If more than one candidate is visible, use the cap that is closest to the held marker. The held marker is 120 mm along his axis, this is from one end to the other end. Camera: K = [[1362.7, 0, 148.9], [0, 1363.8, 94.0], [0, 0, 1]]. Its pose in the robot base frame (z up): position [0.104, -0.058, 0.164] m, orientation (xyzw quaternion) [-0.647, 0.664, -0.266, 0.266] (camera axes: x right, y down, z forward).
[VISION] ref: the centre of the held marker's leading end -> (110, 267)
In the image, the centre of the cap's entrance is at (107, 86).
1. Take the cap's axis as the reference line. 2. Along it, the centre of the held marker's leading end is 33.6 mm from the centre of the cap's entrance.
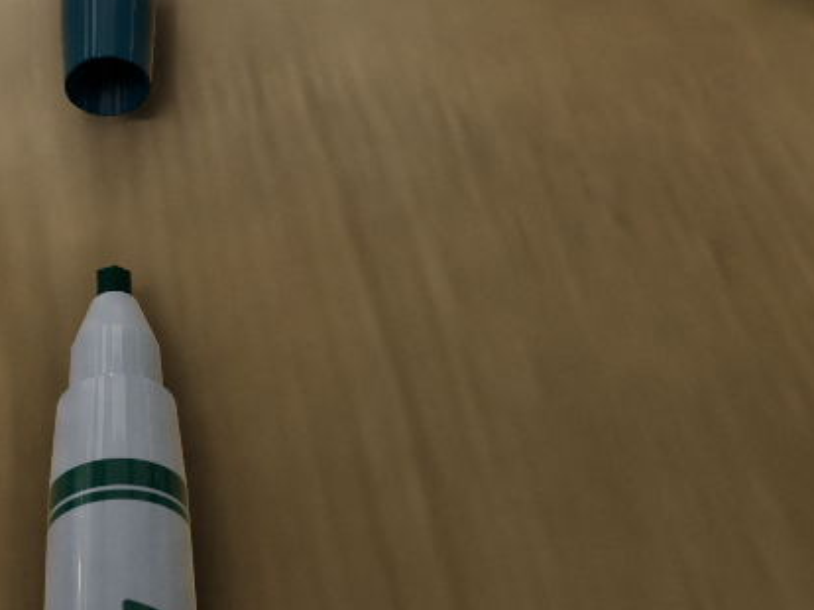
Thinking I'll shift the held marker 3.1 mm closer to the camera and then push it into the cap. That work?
No. Tilt the held marker's tail end 2.6° farther from the camera, pivoting on its leading end. Then make that move, and push it straight in.
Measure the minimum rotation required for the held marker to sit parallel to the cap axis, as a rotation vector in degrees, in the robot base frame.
[0, -3, -1]
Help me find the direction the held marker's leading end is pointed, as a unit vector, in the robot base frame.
[1.00, 0.01, -0.05]
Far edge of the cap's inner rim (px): (107, 114)
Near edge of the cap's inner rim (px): (107, 57)
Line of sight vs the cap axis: 45.0°
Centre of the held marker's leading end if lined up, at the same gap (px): (107, 253)
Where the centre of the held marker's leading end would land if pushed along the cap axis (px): (109, 100)
